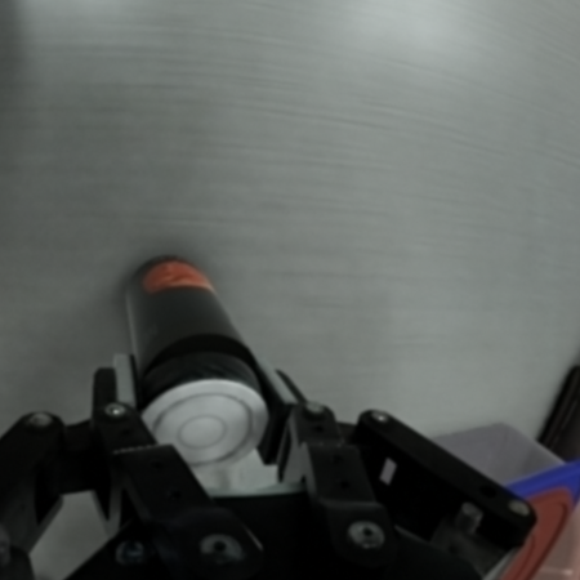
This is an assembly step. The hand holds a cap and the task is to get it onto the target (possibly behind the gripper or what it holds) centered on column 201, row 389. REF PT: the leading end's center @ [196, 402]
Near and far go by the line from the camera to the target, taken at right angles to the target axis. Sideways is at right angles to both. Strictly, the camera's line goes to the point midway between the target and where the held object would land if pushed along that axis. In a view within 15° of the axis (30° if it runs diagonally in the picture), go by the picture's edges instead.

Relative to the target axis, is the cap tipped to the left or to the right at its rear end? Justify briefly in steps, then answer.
Leading end at [196, 402]
10 mm back along its center line: [200, 425]
If it were straight, that would be at [201, 421]
The difference has a component of 2.4 px to the left
At about 3.38 px/mm, that's 2.4 / 3.38 = 0.7 mm
Its rear end leans asin(0.7 / 10) = 4° that way, so its leading end points to the right
=> Left

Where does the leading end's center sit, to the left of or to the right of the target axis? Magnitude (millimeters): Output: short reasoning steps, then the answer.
Leading end at [196, 402], target at [201, 389]
Gap along the axis ≈ 6.6 mm
Pushed straight on, it lands at [192, 391]
Its miss has a component of 9.2 px to the left
Scale that way ≈ 3.09 px/mm
Offset = 9.2 / 3.09 = 3.0 mm
=> Left, 3.0 mm

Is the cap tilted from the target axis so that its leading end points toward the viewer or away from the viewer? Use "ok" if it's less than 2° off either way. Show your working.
If it were straight, the cap would be seen about 35° from end-on
It's seen about 45° from end-on
Its rear end leans 45 - 35 = 10° away from the viewer, so its leading end points toward the viewer
=> Toward

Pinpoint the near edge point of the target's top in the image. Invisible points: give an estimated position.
[184, 337]

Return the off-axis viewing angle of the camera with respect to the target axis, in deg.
34°
